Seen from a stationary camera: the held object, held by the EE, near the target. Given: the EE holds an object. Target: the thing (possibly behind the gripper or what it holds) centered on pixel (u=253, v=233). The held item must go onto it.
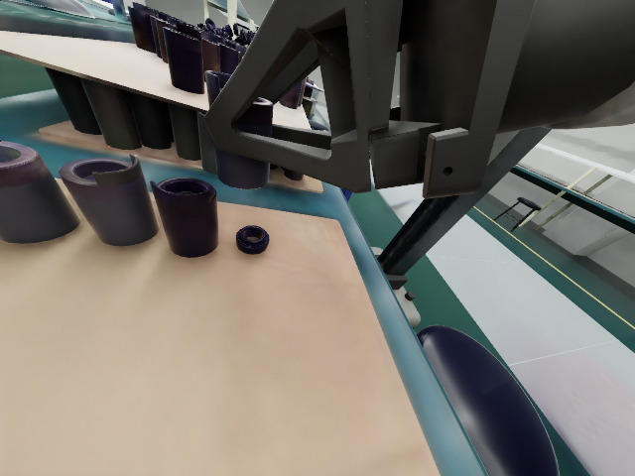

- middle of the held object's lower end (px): (244, 178)
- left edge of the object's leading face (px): (217, 175)
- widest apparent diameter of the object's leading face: 51 px
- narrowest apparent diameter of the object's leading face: 21 px
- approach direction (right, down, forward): [-0.30, 0.71, 0.63]
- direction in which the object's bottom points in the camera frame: [-0.22, 0.74, 0.63]
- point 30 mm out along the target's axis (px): (257, 200)
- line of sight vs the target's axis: 47.2 degrees
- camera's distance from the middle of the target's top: 15.2 cm
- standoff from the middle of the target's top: 41.0 mm
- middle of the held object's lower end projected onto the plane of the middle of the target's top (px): (241, 226)
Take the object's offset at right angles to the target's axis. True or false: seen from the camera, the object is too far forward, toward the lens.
False
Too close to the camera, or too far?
Too far.
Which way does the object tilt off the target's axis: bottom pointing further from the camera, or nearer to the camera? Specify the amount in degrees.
2.1 degrees nearer
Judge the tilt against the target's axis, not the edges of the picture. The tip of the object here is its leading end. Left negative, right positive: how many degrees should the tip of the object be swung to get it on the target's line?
-4.3°
